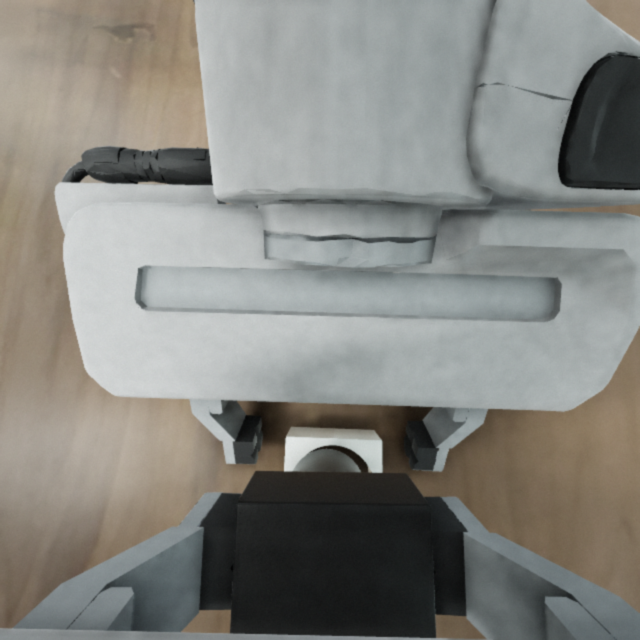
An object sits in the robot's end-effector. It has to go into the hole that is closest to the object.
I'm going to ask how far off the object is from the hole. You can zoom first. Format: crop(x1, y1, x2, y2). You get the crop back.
crop(130, 300, 470, 640)
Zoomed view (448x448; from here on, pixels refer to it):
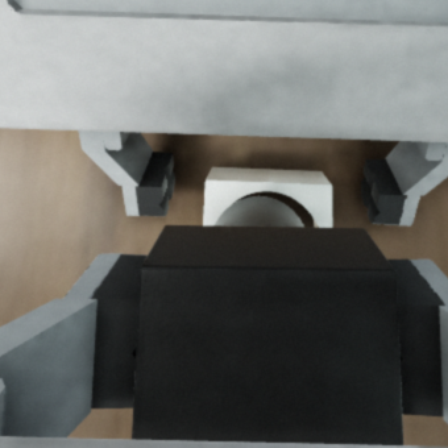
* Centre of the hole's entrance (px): [267, 251]
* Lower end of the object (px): [259, 248]
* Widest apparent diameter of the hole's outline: 124 px
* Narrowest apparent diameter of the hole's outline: 112 px
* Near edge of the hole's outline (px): [263, 191]
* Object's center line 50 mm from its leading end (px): [263, 368]
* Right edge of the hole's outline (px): [323, 248]
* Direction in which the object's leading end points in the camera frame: [0.01, 0.14, 0.99]
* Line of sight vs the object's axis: 25°
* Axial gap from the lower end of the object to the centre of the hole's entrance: 0.001 m
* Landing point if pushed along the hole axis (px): [258, 246]

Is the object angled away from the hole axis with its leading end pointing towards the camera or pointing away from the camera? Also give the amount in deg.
Towards, 1°

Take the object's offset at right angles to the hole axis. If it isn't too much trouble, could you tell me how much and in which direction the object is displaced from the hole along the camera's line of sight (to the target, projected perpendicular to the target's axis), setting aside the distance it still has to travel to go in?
2 mm toward the camera

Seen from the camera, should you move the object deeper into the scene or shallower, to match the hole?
Deeper
